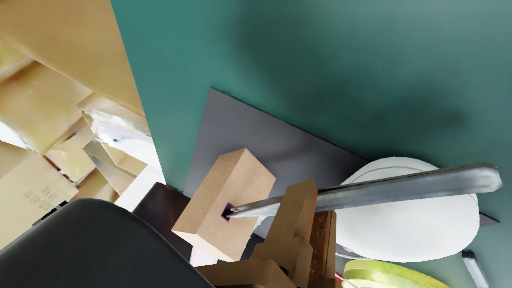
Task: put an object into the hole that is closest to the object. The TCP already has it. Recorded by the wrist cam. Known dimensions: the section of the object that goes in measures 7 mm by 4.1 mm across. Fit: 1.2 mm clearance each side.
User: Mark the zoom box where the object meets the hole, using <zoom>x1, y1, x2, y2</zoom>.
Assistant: <zoom>190, 170, 290, 270</zoom>
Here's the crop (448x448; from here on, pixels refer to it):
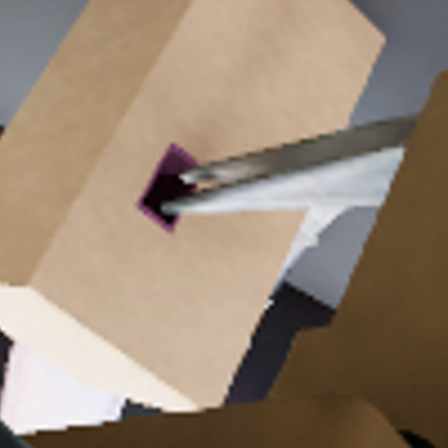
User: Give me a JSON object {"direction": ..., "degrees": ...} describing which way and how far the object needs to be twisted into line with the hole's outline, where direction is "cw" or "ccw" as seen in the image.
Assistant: {"direction": "ccw", "degrees": 11}
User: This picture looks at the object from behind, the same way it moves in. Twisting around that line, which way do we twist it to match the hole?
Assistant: Counterclockwise.
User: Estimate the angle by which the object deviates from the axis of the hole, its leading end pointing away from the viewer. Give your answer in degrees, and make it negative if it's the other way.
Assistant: -4
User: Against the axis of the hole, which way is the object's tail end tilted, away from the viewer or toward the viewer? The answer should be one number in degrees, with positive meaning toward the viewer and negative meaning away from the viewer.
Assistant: -4
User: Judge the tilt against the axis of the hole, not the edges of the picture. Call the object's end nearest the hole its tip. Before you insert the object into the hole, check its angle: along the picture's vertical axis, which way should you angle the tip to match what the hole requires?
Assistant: Up
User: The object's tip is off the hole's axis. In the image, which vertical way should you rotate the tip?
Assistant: Up
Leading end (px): (174, 190)
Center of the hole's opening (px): (171, 187)
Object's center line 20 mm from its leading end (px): (266, 177)
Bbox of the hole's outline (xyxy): [141, 147, 200, 227]
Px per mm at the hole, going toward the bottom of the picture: 7.0
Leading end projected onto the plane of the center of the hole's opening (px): (172, 190)
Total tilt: 7°
